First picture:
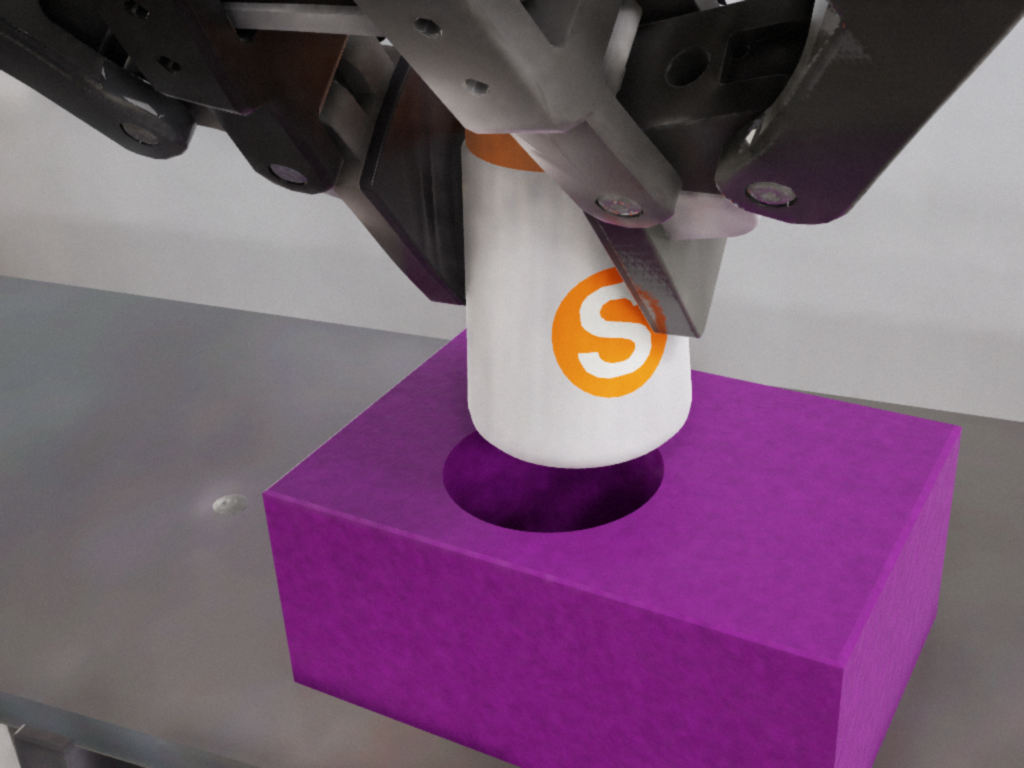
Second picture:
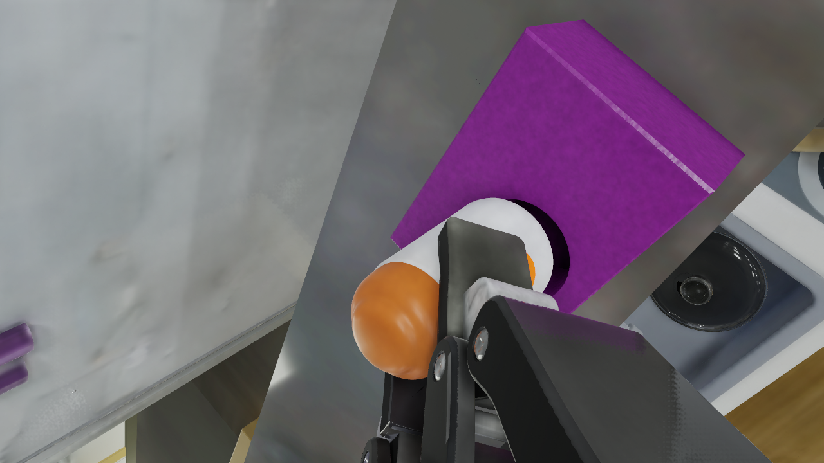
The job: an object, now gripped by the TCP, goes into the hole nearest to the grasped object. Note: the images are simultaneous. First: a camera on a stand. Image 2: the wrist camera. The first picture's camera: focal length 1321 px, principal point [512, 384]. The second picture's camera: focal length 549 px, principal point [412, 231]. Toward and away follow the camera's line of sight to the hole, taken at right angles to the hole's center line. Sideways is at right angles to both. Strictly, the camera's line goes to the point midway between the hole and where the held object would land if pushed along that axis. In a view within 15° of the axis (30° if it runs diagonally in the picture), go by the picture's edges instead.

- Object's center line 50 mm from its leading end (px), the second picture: [401, 323]
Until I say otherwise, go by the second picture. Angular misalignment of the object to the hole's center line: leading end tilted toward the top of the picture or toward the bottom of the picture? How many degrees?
Up, 1°
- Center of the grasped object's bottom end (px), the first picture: [580, 415]
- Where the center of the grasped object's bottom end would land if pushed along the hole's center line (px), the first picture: [581, 465]
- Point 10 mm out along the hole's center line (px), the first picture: [550, 414]
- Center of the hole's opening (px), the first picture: [552, 467]
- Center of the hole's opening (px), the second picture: [517, 251]
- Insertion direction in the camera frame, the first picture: [0.05, 0.87, 0.49]
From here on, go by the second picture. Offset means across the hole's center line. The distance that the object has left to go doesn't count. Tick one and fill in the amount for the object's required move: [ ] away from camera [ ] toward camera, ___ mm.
Away from camera, 3 mm
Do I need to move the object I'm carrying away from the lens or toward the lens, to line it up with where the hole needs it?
I need to move it away from the lens.
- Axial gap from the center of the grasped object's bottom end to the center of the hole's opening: 9 mm
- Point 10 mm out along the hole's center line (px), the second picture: [501, 263]
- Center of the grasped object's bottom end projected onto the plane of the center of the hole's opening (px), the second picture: [518, 238]
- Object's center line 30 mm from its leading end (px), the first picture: [573, 240]
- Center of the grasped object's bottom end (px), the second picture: [503, 249]
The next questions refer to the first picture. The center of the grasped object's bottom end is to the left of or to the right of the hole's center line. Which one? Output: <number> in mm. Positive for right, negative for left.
5
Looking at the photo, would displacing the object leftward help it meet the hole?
Yes
